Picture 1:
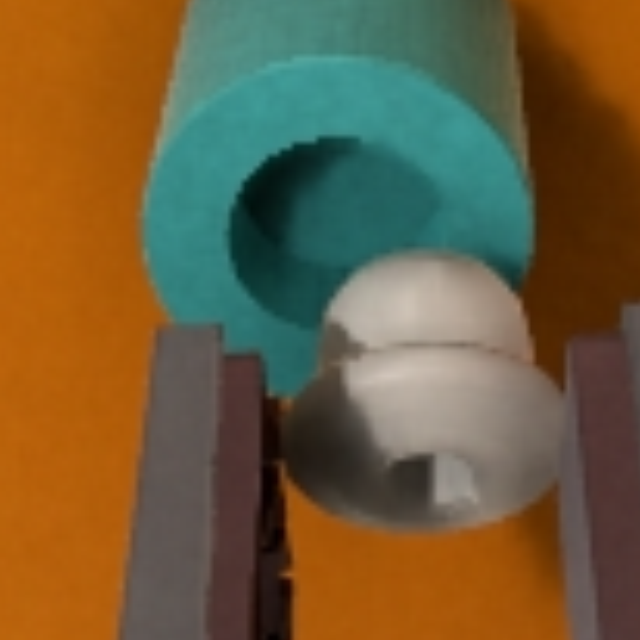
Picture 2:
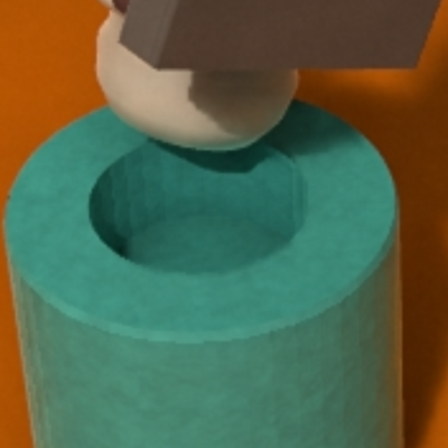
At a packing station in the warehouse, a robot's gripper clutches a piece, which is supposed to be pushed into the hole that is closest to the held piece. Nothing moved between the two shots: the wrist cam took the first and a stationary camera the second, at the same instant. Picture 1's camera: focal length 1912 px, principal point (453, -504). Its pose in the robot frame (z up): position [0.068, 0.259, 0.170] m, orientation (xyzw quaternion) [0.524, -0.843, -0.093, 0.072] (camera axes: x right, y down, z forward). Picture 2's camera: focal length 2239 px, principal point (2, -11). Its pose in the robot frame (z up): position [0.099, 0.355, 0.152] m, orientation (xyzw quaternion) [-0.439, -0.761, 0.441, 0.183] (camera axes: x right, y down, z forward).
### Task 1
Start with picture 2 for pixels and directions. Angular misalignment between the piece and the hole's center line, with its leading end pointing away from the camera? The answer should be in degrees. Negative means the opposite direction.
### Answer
-12
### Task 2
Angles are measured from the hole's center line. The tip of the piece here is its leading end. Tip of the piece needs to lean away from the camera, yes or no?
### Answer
Yes
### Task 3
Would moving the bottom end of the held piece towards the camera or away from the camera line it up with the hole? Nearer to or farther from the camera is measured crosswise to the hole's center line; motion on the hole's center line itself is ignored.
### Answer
Towards
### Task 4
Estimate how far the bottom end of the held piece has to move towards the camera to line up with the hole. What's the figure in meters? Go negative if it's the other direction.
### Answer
0.006
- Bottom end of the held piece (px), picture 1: (422, 297)
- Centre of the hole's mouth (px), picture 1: (337, 236)
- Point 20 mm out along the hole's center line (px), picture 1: (324, 465)
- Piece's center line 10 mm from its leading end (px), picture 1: (427, 453)
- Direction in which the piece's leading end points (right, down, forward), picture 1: [-0.04, -0.57, 0.82]
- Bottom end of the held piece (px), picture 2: (183, 114)
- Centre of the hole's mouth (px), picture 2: (198, 200)
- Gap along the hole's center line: 0.002 m
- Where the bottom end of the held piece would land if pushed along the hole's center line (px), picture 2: (186, 144)
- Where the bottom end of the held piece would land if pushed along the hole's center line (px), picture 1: (422, 272)
